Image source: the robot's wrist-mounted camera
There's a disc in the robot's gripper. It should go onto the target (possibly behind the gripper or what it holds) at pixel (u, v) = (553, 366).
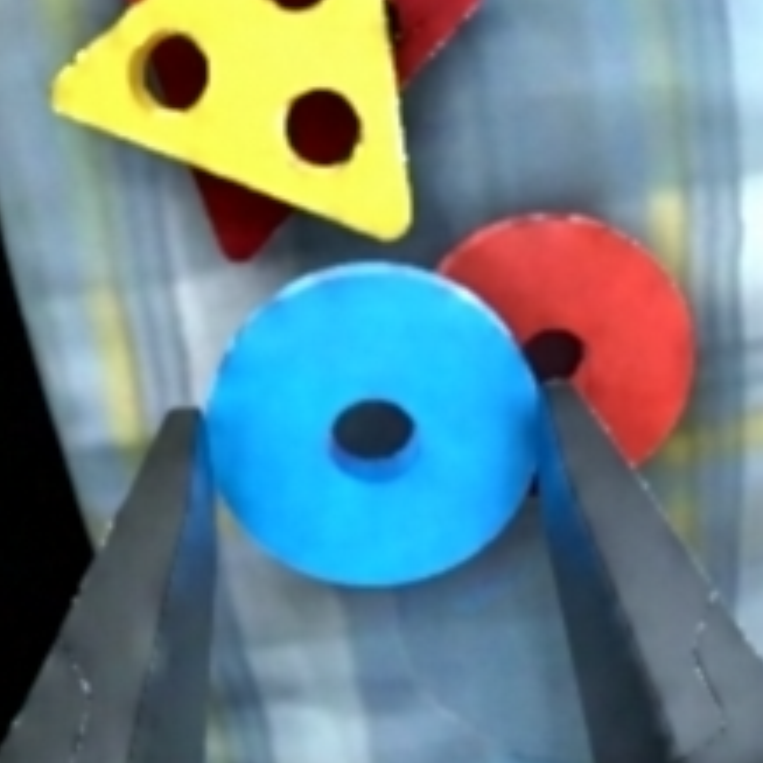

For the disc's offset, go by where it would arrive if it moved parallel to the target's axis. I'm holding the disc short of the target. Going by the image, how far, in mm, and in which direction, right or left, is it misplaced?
27 mm, left
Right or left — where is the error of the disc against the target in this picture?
Left
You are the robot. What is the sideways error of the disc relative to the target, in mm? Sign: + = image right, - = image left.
-27 mm
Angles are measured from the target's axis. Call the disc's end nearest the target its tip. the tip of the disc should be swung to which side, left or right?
right
